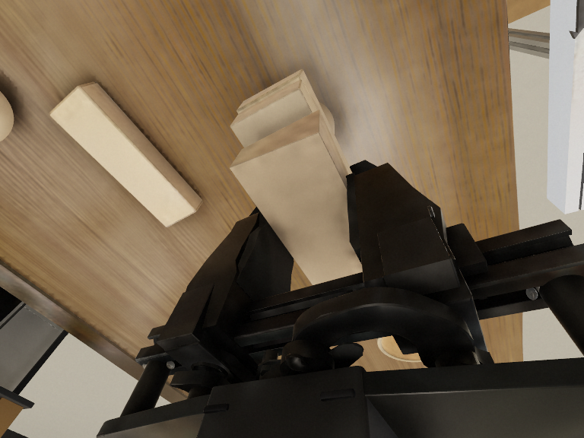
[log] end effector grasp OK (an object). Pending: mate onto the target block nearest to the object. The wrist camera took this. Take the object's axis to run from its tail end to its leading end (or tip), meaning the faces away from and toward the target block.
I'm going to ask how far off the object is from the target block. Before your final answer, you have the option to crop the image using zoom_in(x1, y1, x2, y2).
zoom_in(170, 20, 440, 290)
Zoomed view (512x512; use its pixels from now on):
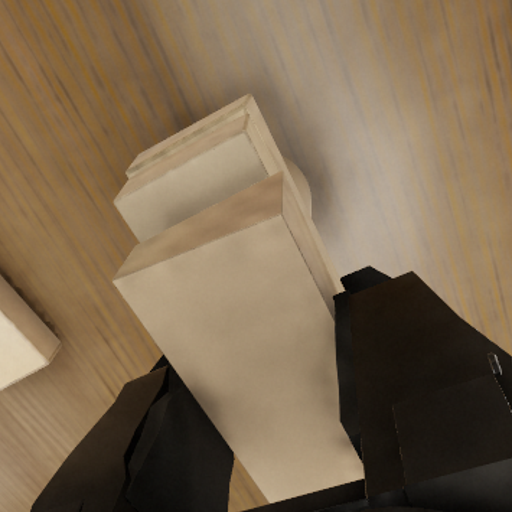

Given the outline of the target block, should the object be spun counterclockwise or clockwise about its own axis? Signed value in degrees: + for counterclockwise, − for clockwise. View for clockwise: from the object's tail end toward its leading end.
1

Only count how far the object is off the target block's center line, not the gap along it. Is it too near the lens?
No

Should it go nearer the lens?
Yes

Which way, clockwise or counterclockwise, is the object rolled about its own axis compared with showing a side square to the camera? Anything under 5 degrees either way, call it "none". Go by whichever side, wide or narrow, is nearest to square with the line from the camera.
counterclockwise

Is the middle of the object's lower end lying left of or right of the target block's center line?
right

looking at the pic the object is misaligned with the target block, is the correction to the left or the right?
to the left

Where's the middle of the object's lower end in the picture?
(282, 349)

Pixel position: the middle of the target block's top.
(250, 296)

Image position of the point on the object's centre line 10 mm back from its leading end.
(281, 379)

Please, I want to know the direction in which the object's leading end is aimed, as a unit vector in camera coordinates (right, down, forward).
[0.11, -0.58, 0.81]

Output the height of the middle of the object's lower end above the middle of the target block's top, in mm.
16 mm

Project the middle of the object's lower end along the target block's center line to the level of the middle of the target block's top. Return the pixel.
(285, 309)
